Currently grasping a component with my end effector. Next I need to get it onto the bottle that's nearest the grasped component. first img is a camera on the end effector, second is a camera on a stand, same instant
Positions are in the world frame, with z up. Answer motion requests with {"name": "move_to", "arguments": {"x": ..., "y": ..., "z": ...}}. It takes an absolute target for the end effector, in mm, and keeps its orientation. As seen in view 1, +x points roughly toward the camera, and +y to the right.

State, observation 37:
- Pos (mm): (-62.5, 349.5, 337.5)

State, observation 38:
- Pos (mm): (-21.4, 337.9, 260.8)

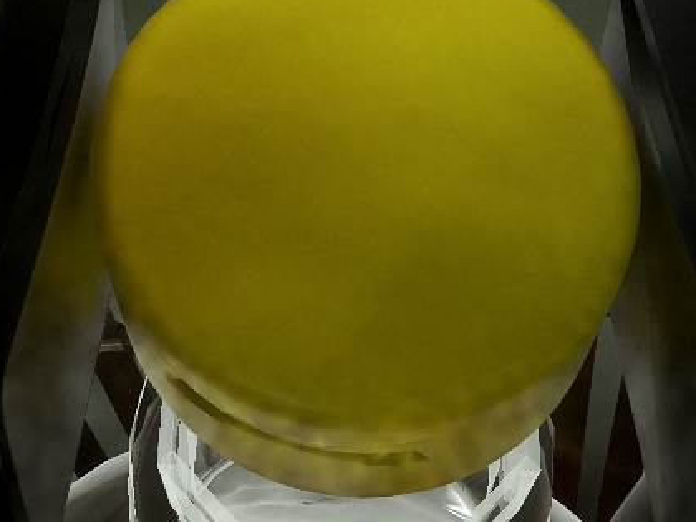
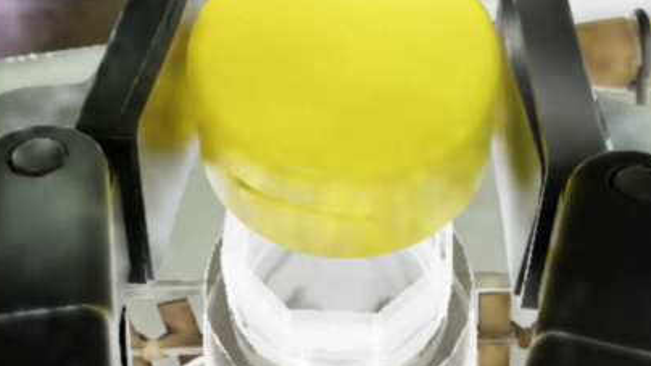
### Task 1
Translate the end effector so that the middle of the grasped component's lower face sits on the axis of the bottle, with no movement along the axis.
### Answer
{"name": "move_to", "arguments": {"x": -13.8, "y": 337.4, "z": 260.8}}

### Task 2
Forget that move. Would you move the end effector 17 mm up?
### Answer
{"name": "move_to", "arguments": {"x": -21.4, "y": 337.9, "z": 277.8}}

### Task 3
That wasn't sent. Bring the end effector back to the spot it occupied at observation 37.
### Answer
{"name": "move_to", "arguments": {"x": -62.5, "y": 349.5, "z": 337.5}}
